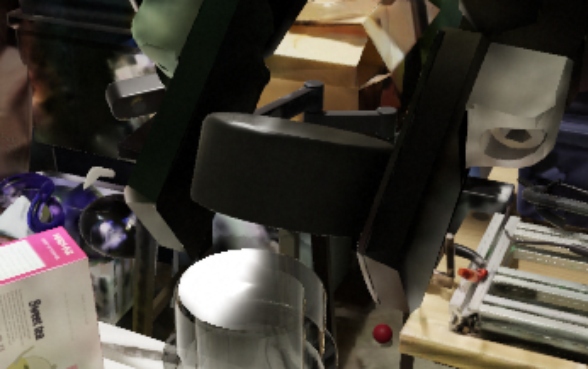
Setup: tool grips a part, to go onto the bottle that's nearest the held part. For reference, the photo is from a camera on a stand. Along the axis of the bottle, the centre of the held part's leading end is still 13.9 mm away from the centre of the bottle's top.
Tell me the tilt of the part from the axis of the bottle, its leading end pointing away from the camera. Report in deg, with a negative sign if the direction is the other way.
-18
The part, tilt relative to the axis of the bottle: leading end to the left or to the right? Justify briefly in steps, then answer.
Leading end at (287,211)
10 mm back along its center line: (299,147)
If it were straight, that would be at (288,151)
The difference has a component of 11.7 px to the right
At about 6.72 px/mm, that's 11.7 / 6.72 = 1.7 mm
Its top leans asin(1.7 / 10) = 10° that way, so its leading end points to the left
Final answer: Left
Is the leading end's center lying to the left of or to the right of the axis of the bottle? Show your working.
Leading end at (287,211), bottle at (249,285)
Gap along the axis ≈ 13.9 mm
Pushed straight on, it lands at (287,288)
Its miss has a component of 37.8 px to the right
Scale that way ≈ 6.24 px/mm
Offset = 37.8 / 6.24 = 6.1 mm
Final answer: Right
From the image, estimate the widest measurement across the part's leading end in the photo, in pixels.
199 px
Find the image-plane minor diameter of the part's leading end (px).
35 px
